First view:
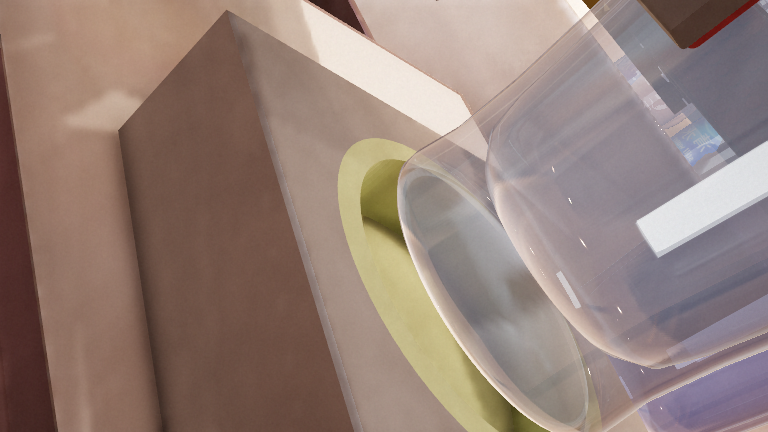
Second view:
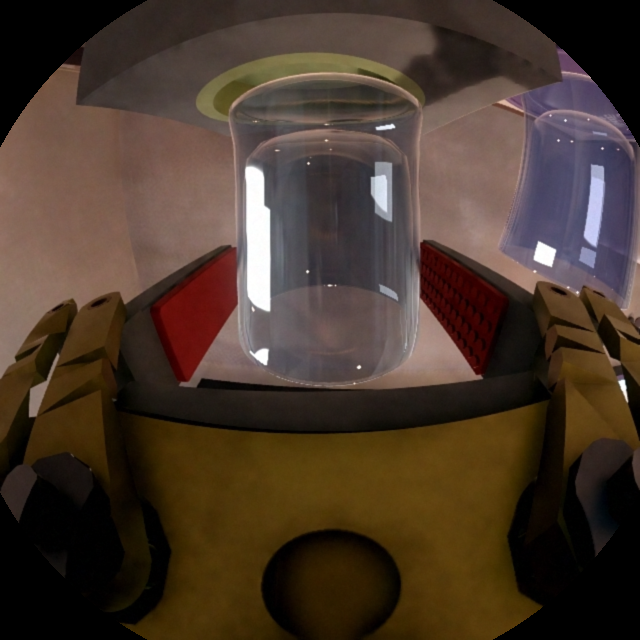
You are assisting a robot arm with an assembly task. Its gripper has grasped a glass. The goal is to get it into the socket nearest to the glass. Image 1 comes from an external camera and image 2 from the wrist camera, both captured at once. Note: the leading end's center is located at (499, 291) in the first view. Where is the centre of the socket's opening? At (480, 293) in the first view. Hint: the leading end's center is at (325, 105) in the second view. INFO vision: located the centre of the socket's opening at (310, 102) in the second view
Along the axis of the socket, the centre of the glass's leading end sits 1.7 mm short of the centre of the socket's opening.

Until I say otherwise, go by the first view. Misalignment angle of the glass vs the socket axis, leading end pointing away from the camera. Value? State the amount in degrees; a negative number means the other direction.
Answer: -0.5

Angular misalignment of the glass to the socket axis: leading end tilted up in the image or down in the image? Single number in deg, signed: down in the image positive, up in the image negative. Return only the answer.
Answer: -0.9

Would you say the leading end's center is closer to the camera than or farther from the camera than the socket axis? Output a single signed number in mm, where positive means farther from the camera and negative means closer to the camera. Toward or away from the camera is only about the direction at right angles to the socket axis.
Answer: 4.8

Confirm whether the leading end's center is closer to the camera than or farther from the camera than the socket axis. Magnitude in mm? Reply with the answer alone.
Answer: 4.8 mm farther

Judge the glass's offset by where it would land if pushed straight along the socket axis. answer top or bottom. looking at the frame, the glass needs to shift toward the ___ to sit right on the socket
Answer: top

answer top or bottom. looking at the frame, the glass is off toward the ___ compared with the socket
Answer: bottom
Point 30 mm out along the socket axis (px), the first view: (613, 203)
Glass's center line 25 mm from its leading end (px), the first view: (608, 220)
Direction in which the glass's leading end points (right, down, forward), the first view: [-0.72, 0.56, 0.41]
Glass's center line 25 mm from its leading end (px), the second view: (327, 172)
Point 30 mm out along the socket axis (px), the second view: (311, 182)
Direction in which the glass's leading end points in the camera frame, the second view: [-0.02, -0.85, -0.52]
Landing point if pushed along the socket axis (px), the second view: (325, 101)
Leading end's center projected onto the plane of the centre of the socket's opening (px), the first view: (493, 296)

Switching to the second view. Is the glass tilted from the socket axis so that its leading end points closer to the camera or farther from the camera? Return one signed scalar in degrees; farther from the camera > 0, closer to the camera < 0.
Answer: -0.5
